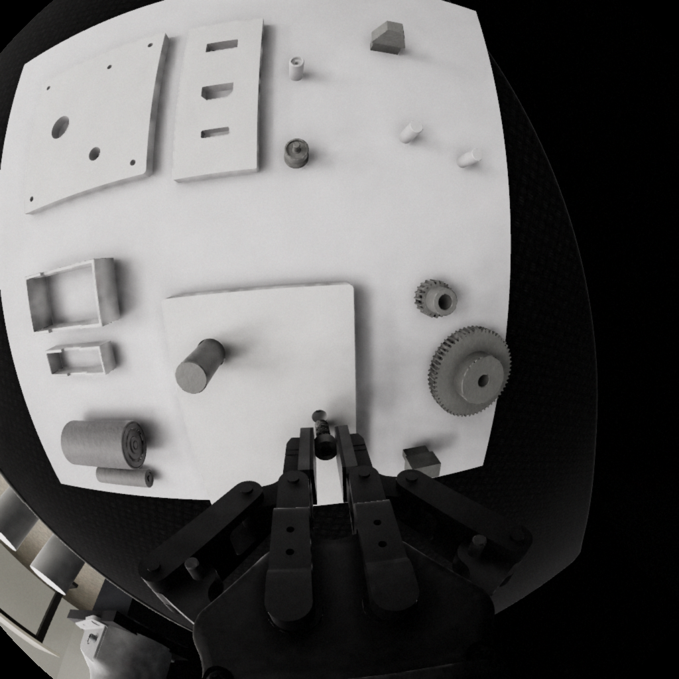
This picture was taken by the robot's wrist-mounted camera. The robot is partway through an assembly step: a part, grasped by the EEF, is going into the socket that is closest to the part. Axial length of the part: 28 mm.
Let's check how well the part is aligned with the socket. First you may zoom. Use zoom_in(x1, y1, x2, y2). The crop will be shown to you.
zoom_in(280, 370, 380, 470)
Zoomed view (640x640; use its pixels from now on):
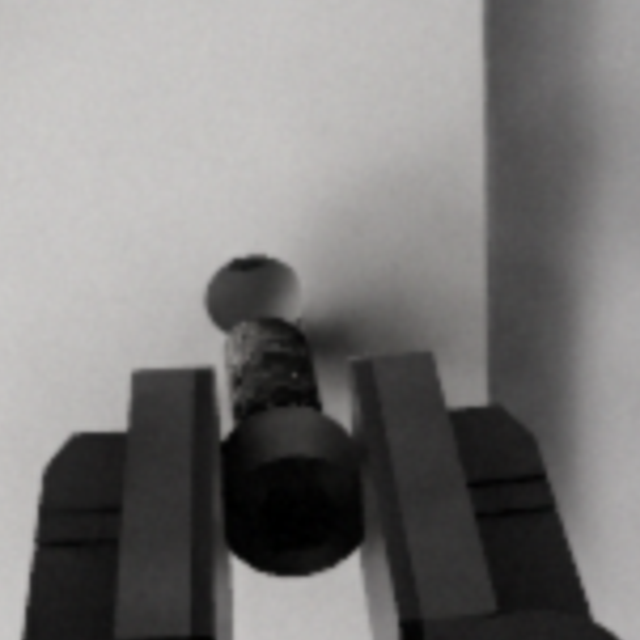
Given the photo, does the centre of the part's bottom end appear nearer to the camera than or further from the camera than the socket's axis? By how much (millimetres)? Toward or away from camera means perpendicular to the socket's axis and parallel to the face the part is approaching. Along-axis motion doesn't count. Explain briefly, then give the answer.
Leading end at (266, 350), socket at (255, 299)
Gap along the axis ≈ 0.4 mm
Pushed straight in, it lands at (265, 348)
Its miss has a component of 50.7 px further from the camera
Scale that way ≈ 9.25 px/mm
Offset = 50.7 / 9.25 = 5.5 mm
Answer: 5.5 mm further
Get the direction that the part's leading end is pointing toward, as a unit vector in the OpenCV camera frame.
[-0.14, -0.24, 0.96]
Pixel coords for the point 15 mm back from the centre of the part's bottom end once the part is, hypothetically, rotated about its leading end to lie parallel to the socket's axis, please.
(281, 439)
